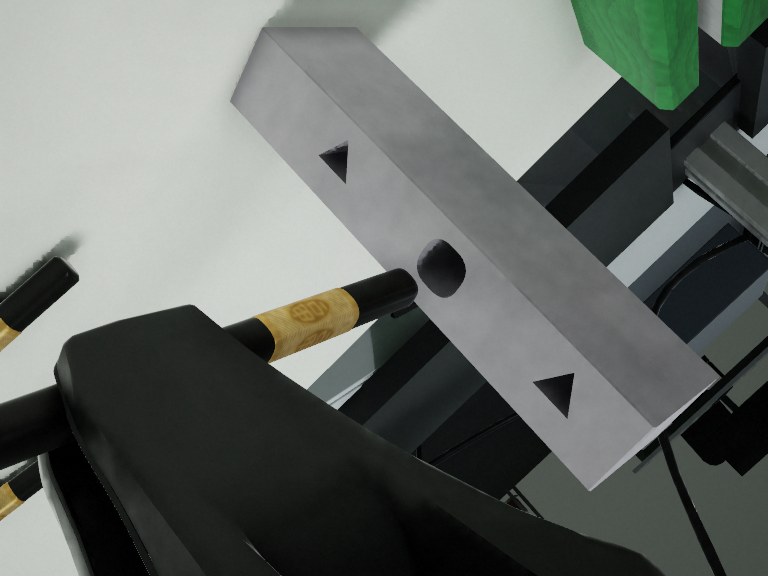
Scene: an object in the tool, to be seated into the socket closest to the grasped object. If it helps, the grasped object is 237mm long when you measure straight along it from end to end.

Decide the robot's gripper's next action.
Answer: Shift the object 2.6 mm toward the viewer. Then push it straight in.
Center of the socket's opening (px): (440, 268)
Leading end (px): (404, 286)
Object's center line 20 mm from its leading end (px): (331, 313)
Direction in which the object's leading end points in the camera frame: [0.62, -0.22, 0.75]
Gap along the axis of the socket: 8.7 mm
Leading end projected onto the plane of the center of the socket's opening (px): (432, 277)
